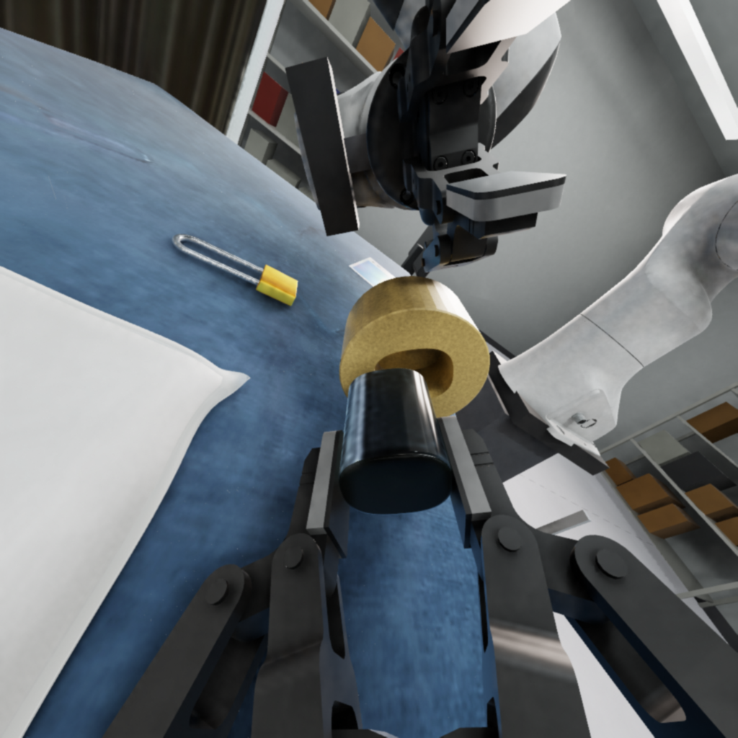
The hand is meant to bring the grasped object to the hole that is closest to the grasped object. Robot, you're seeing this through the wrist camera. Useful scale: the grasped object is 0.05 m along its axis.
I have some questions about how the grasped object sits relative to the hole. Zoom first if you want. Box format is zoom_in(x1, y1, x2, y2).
zoom_in(290, 320, 520, 550)
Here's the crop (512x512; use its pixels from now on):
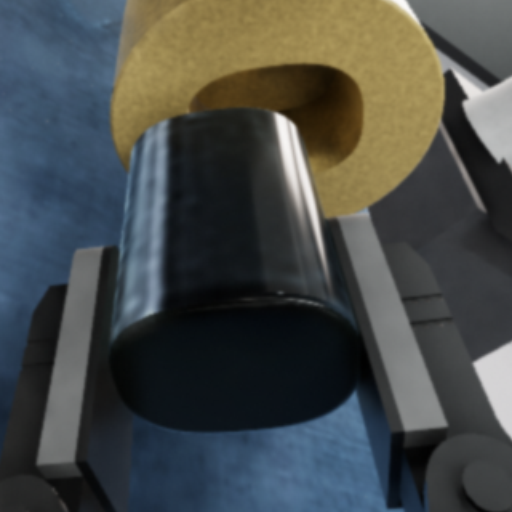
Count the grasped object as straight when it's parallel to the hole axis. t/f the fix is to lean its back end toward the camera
false
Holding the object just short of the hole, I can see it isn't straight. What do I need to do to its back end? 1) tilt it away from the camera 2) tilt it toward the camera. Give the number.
1
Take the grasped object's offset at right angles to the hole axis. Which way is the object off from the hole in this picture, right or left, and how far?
Left, 13.5 mm
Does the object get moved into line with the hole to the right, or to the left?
right
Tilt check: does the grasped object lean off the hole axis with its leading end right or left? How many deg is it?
Left, 1°
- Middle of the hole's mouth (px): x=274, y=127
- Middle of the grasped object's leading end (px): x=218, y=170
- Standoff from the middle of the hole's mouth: 10.5 mm
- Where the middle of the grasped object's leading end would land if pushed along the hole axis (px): x=216, y=138
